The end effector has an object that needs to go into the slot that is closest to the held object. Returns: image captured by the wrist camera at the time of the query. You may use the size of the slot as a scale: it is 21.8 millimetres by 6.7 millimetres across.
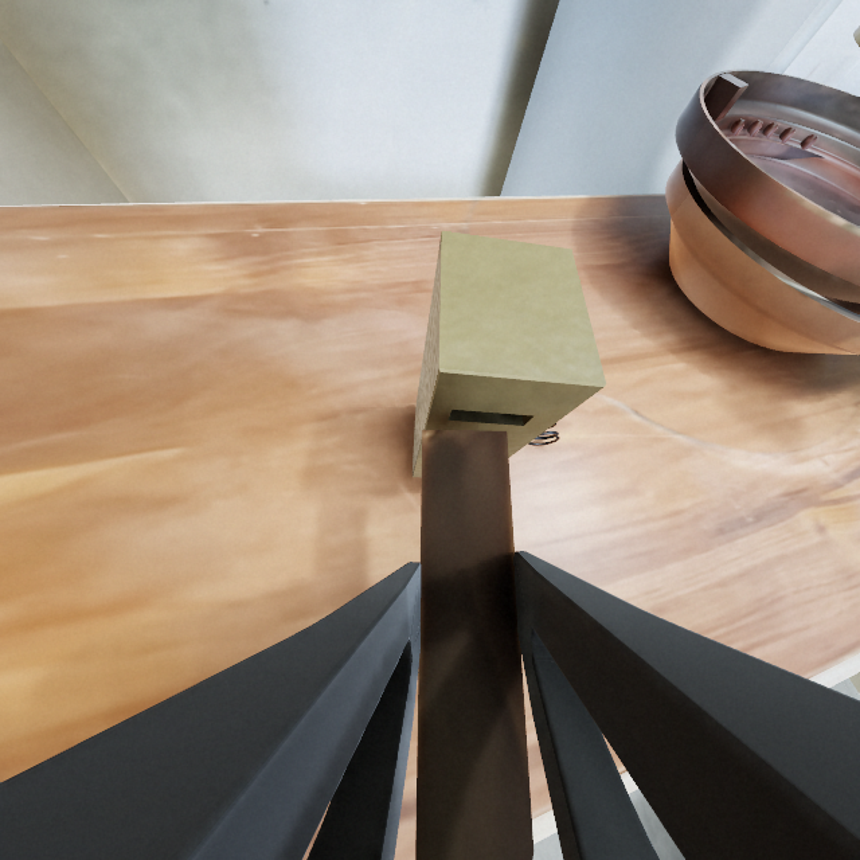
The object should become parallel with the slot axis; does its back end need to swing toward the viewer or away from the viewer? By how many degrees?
toward, 11°
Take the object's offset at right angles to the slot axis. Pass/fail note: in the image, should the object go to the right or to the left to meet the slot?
To the right
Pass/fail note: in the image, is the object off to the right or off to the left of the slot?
Off to the left
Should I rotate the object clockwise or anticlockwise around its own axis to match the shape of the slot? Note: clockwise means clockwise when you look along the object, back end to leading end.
clockwise
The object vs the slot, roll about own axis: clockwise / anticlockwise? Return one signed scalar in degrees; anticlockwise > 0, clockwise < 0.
12
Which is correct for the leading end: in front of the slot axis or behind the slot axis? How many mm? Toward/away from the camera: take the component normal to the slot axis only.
in front, 2.5 mm
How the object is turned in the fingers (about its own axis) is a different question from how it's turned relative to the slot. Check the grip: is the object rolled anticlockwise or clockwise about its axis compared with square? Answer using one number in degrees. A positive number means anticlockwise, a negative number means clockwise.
-1
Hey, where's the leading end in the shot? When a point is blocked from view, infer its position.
(463, 431)
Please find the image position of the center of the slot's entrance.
(490, 418)
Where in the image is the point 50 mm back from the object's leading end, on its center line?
(467, 654)
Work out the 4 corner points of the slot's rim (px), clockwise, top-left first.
(452, 409), (534, 415), (523, 426), (447, 420)
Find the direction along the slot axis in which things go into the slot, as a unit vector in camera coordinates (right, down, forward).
[0.03, -0.92, 0.38]
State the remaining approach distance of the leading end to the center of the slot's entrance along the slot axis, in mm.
4.6 mm
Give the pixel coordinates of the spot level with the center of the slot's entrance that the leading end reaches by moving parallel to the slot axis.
(463, 415)
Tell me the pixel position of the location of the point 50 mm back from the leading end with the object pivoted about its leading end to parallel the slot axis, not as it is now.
(468, 679)
